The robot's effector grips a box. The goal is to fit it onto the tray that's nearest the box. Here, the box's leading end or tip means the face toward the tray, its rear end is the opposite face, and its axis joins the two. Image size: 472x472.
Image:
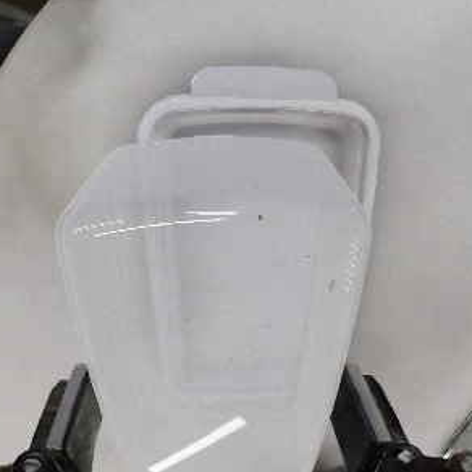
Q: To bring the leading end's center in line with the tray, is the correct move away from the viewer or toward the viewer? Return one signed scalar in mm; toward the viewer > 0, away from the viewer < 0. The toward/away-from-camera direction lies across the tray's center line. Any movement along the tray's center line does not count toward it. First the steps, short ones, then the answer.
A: Leading end at (217, 307), tray at (260, 278)
Gap along the axis ≈ 7.5 mm
Pushed straight on, it lands at (216, 298)
Its miss has a component of 11.0 px away from the viewer
Scale that way ≈ 1.9 px/mm
Offset = 11.0 / 1.9 = 5.8 mm
Answer: 5.8
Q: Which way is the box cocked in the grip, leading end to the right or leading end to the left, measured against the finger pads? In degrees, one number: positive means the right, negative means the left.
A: 2
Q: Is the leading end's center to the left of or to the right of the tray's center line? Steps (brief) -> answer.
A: Leading end at (217, 307), tray at (260, 278)
Gap along the axis ≈ 7.5 mm
Pushed straight on, it lands at (216, 298)
Its miss has a component of 47.6 px to the left
Scale that way ≈ 2.2 px/mm
Offset = 47.6 / 2.2 = 21.6 mm
Answer: Left
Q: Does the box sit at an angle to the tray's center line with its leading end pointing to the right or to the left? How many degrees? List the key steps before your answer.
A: Leading end at (217, 307)
50 mm back along its center line: (216, 389)
If it were straight, that would be at (225, 387)
The difference has a component of 9.7 px to the left
At about 2.97 px/mm, that's 9.7 / 2.97 = 3.3 mm
Its rear end leans asin(3.3 / 50) = 4° that way, so its leading end points to the right
Answer: Right, 4 degrees
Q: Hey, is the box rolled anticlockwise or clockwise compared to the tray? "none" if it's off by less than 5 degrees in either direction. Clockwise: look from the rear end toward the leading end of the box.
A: none
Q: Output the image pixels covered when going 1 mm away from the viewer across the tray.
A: 1.9
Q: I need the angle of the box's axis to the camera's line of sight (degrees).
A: 33 degrees
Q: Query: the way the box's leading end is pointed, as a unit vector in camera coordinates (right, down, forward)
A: [0.03, -0.52, 0.86]
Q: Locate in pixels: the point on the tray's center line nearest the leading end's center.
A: (263, 286)
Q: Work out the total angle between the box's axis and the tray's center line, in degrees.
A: 4 degrees
